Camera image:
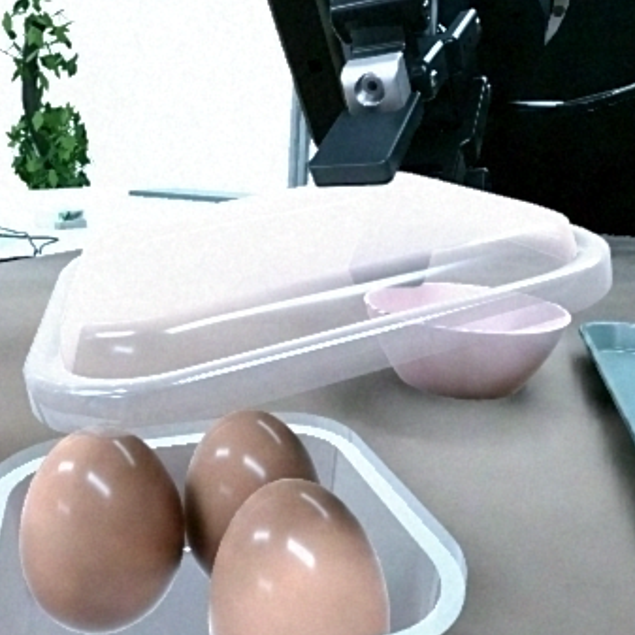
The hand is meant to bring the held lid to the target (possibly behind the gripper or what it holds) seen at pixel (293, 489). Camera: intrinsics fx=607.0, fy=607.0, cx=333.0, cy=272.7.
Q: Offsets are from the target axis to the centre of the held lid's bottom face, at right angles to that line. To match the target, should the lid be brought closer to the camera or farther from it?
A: Closer
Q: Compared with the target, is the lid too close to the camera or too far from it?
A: Too far
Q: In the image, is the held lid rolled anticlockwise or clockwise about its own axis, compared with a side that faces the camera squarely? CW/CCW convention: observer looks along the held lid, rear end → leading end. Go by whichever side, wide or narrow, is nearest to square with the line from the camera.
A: anticlockwise
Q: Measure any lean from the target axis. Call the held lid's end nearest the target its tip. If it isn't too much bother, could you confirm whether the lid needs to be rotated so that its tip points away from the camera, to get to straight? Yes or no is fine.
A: No
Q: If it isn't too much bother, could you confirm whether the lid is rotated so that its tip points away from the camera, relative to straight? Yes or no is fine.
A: Yes
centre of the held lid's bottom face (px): [300, 276]
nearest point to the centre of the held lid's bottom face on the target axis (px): [302, 281]
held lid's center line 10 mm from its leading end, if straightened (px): [302, 231]
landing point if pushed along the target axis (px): [292, 476]
